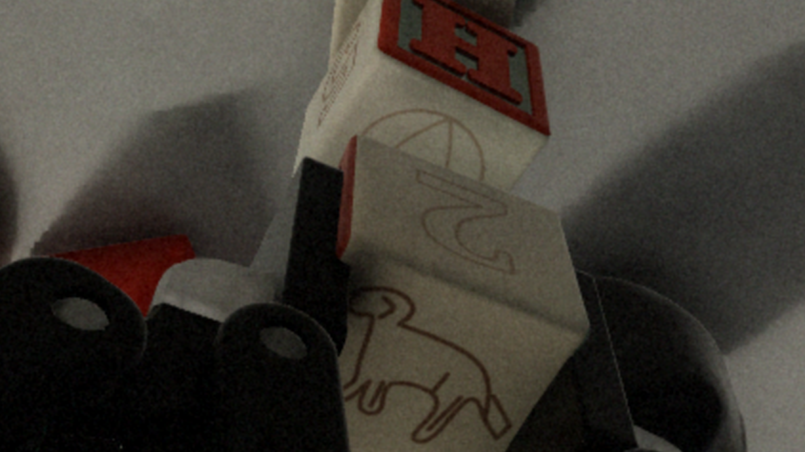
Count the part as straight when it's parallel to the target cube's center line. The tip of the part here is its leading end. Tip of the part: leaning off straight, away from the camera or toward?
Away

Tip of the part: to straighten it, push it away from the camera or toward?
Toward

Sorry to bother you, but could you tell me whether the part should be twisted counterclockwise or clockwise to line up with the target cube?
Clockwise

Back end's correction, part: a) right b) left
b

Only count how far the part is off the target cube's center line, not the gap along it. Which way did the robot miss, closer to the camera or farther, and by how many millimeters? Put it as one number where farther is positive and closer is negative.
+3.4 mm

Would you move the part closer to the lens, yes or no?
Yes
